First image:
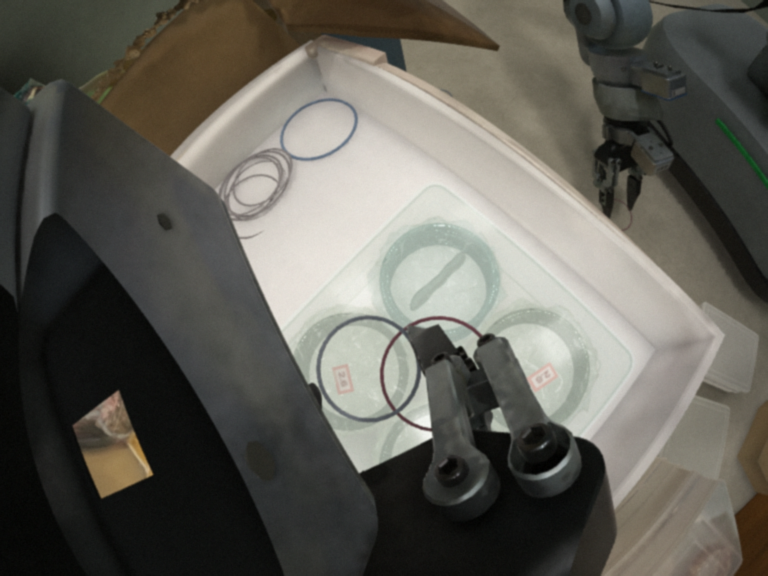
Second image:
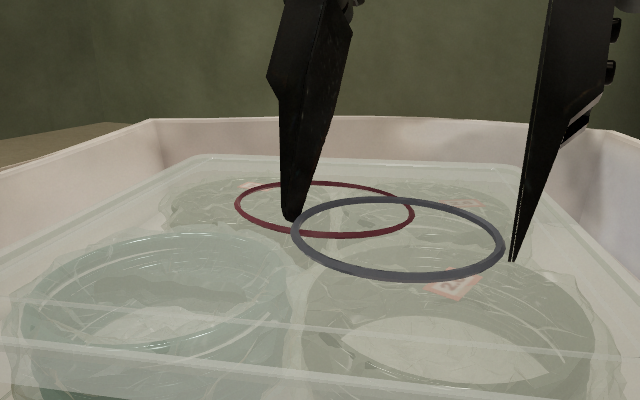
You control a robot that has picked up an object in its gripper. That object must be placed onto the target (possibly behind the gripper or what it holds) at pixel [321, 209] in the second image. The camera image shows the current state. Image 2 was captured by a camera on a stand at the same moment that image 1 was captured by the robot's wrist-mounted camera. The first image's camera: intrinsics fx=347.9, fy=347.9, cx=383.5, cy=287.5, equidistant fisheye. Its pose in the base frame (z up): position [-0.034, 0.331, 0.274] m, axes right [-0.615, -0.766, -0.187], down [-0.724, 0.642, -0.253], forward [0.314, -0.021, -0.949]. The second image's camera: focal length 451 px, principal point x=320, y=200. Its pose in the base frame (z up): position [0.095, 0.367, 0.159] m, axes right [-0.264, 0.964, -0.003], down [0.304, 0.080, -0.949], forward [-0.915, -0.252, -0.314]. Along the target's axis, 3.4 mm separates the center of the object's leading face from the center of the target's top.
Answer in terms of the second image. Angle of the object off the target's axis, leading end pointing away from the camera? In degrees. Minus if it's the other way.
0
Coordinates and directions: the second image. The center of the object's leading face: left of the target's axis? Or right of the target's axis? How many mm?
right, 19.5 mm
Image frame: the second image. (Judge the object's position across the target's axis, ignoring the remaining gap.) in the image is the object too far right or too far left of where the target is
too far right
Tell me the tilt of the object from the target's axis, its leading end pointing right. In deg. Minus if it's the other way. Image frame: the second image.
-1
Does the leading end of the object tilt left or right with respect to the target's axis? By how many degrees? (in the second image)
left, 1°
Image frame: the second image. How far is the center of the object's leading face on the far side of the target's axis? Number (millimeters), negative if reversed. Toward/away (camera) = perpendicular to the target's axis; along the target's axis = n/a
-26.2
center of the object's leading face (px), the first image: x=367, y=368
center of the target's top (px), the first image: x=438, y=372
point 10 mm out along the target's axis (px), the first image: x=438, y=372
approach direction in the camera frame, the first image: [0.19, 0.25, 0.95]
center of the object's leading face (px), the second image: x=394, y=234
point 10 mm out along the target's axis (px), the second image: x=321, y=177
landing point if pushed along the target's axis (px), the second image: x=393, y=247
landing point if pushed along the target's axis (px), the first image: x=369, y=369
